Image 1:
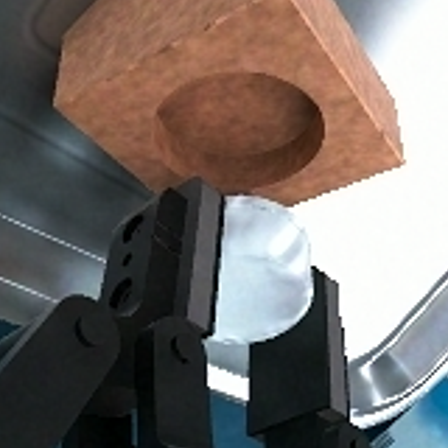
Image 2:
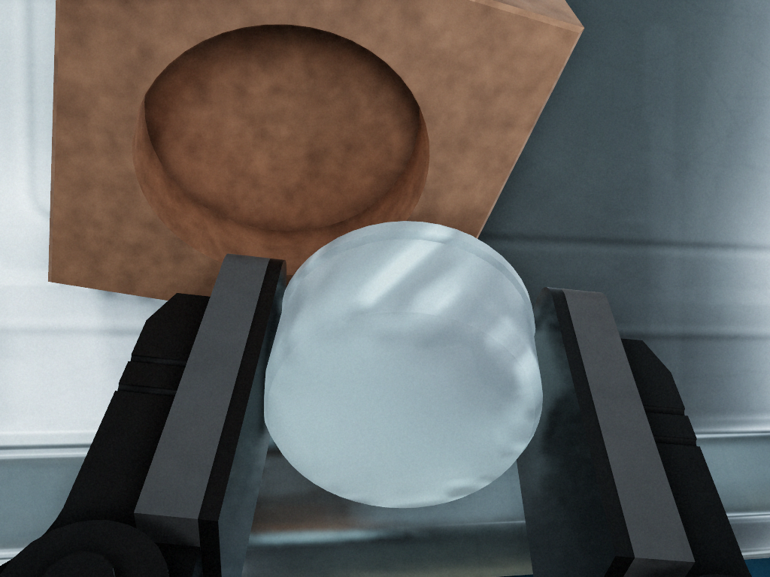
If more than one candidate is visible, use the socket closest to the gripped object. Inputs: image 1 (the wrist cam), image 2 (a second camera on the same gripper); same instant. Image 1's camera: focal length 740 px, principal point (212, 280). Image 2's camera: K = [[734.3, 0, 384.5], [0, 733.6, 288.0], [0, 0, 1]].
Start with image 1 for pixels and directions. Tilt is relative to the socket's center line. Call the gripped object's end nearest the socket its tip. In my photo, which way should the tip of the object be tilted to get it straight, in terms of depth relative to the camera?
Toward the camera

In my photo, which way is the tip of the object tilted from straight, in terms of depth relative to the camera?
Away from the camera

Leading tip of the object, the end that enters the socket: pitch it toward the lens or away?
Toward the lens

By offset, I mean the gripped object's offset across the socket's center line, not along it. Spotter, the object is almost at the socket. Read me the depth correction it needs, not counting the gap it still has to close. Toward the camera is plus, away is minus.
+21 mm

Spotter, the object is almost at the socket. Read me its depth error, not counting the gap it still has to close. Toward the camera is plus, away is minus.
-21 mm
